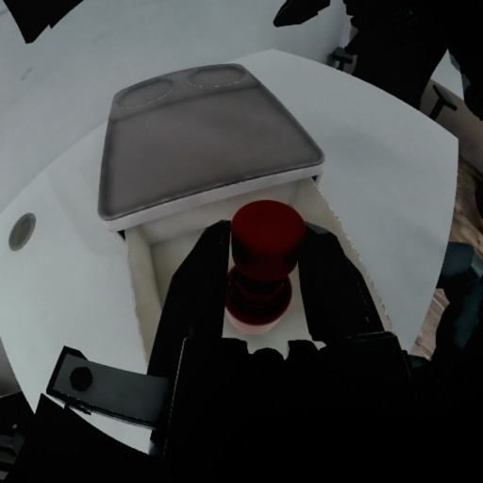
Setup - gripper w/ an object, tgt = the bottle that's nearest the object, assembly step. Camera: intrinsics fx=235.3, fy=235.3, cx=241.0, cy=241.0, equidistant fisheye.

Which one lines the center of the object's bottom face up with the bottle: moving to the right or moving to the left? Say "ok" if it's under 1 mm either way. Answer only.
ok

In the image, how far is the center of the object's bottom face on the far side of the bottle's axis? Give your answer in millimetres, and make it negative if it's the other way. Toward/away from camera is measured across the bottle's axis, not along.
+6

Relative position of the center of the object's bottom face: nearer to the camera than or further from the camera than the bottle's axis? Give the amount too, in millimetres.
6 mm further

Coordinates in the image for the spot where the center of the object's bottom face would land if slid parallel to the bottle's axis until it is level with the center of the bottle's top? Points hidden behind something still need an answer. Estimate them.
(264, 258)

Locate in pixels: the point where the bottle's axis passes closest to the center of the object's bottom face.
(262, 265)

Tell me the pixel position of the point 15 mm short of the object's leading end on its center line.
(268, 230)

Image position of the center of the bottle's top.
(261, 269)

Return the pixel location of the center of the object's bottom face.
(265, 253)

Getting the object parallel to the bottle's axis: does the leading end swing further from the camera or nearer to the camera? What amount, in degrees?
12 degrees further

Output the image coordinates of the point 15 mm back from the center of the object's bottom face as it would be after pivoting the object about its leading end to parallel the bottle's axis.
(268, 237)

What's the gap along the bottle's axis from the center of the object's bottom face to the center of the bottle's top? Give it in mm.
6 mm

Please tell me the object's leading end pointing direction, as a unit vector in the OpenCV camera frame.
[-0.01, 0.65, 0.76]

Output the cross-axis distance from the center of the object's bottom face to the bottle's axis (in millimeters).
6
